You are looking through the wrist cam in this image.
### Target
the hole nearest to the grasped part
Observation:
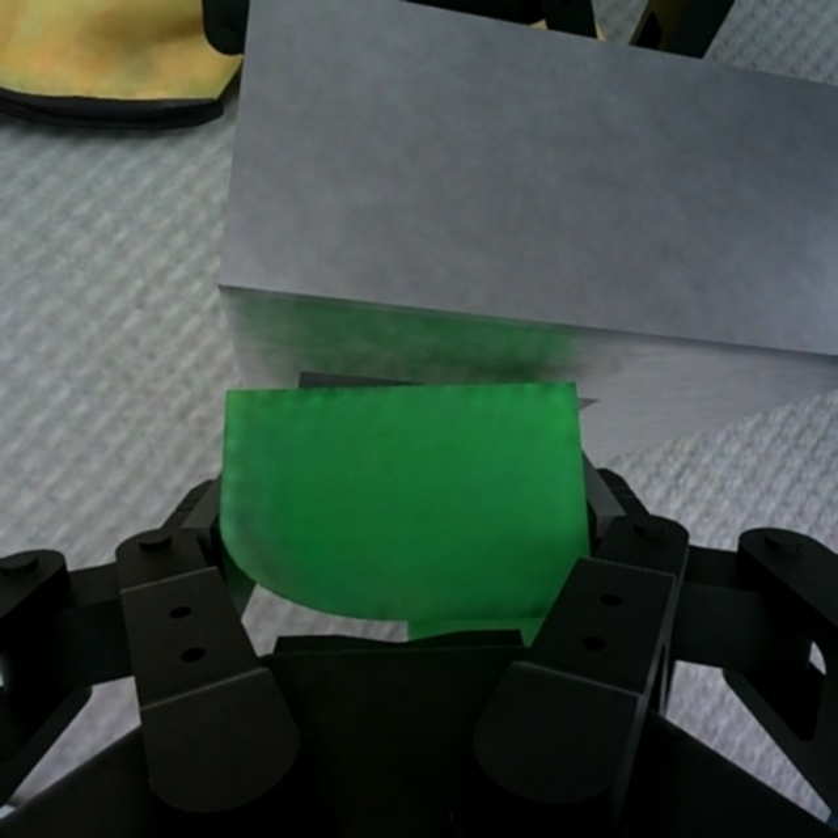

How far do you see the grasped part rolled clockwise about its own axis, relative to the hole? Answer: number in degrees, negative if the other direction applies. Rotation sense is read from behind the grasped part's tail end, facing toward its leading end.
-11.8
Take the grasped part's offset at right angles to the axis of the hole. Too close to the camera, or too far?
Too close.
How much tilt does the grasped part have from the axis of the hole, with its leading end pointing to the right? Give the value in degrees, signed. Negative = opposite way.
-3.8
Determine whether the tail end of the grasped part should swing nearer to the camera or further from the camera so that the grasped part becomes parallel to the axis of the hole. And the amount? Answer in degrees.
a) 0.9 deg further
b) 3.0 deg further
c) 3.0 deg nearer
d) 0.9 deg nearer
b
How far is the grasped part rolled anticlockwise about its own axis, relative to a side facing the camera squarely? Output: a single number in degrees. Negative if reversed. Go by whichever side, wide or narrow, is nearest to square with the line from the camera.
1.6
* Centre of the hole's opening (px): (425, 417)
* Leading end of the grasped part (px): (406, 429)
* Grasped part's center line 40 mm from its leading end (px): (409, 615)
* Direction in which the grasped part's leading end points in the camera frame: [-0.02, -0.97, 0.26]
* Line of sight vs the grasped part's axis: 75.8 deg
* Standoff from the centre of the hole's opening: 6 mm
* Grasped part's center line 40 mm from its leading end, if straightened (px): (397, 614)
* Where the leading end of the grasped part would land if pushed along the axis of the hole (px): (407, 400)
